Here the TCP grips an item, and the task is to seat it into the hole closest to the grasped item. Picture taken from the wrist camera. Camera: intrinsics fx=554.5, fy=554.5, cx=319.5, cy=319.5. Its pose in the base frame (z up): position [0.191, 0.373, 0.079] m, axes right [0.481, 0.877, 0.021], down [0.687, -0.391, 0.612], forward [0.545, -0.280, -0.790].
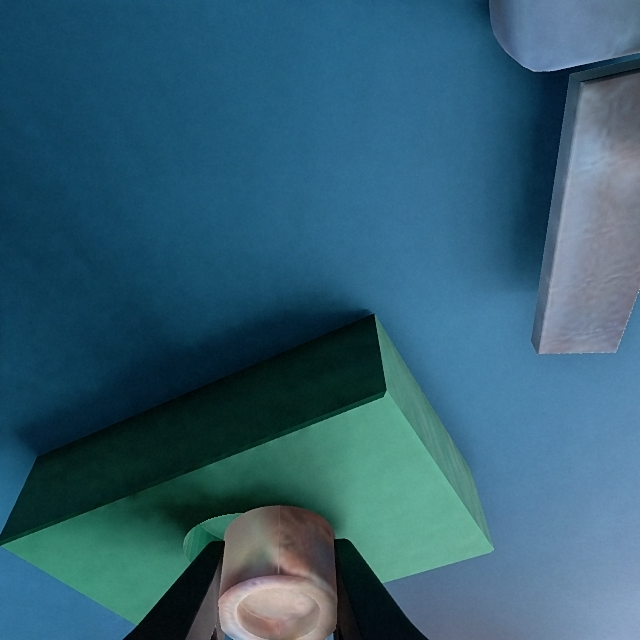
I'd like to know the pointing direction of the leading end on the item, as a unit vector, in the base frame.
[0.07, -0.05, -1.00]
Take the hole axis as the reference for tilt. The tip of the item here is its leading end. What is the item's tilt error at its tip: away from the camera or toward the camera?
The tip is off by 5° away from the camera.
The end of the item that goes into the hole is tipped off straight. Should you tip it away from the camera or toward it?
toward
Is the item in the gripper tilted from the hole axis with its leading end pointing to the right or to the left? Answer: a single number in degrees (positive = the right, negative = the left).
0
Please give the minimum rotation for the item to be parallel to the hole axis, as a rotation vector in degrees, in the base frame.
[3, 4, 0]
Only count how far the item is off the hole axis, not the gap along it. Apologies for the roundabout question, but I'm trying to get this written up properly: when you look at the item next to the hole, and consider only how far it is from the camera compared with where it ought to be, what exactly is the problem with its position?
It's too close to the camera
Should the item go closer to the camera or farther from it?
Farther
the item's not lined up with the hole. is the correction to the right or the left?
to the left
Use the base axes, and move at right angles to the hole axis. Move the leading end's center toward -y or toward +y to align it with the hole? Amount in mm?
-y, 8 mm
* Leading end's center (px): (280, 541)
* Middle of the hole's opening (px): (251, 551)
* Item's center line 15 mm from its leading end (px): (277, 616)
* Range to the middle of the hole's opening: 12.3 cm
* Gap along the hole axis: 1 mm
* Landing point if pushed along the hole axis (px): (280, 536)
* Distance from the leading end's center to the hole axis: 8 mm
